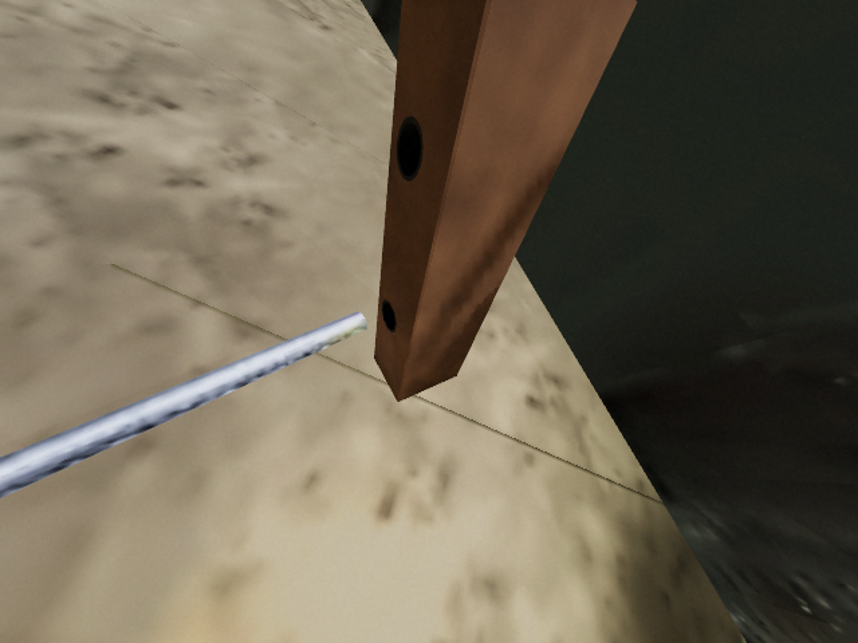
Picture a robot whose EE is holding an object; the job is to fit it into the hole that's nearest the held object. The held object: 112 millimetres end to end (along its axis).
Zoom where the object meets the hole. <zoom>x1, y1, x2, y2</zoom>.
<zoom>260, 240, 470, 450</zoom>
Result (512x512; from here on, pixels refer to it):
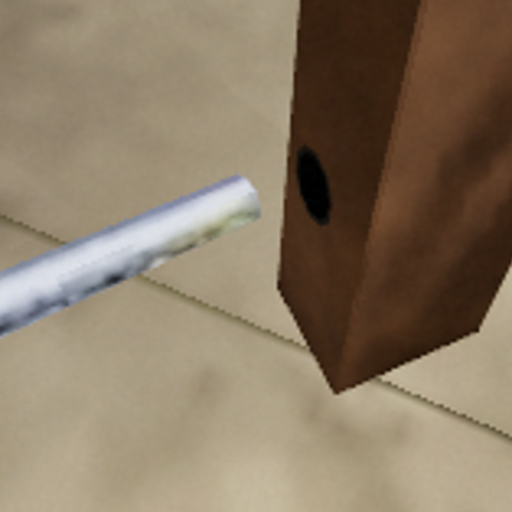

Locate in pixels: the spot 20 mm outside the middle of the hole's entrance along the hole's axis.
[155, 225]

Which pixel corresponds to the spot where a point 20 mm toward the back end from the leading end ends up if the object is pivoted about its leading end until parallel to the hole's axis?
[69, 240]

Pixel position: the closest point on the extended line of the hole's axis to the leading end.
[248, 202]

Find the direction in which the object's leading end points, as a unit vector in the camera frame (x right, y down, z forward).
[0.76, -0.39, 0.52]

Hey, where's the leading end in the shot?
[250, 195]

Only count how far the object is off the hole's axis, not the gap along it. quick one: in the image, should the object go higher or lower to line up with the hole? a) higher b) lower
b

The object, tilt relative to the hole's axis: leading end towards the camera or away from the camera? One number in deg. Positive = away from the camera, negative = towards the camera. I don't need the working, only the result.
3

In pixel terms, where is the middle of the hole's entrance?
[312, 186]

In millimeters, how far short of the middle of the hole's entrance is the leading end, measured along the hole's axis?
9 mm

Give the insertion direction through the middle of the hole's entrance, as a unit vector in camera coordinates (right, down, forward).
[0.83, -0.24, 0.50]

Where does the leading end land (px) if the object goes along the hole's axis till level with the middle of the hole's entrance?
[315, 179]

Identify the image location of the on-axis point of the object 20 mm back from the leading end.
[81, 269]
